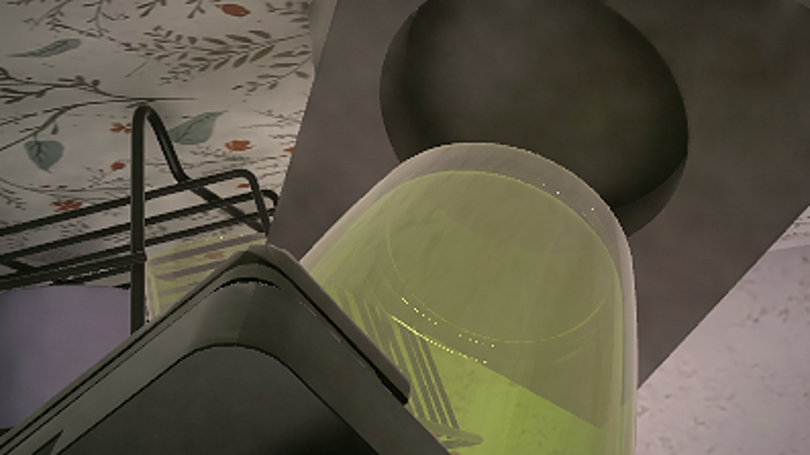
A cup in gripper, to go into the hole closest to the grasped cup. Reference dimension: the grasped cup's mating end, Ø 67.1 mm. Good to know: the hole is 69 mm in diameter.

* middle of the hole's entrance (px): (525, 129)
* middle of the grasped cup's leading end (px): (496, 254)
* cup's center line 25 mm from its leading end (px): (467, 328)
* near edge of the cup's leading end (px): (550, 155)
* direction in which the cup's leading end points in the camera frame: [0.31, -0.64, 0.70]
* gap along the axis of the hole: 12.5 mm
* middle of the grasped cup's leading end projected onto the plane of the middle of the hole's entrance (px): (513, 221)
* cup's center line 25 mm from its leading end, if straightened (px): (459, 329)
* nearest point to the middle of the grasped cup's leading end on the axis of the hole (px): (507, 161)
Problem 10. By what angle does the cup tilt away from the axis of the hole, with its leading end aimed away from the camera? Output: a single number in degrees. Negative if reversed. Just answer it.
3
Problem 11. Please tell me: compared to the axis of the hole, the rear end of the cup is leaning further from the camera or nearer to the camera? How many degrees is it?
3° nearer
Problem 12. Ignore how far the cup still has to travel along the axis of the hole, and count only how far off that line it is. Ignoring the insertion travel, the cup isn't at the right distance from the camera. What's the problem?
It's too far from the camera.
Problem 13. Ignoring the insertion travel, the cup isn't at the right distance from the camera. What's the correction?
Bring it closer to the camera.
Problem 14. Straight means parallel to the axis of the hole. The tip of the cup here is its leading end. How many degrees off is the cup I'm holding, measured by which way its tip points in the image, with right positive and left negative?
-3°
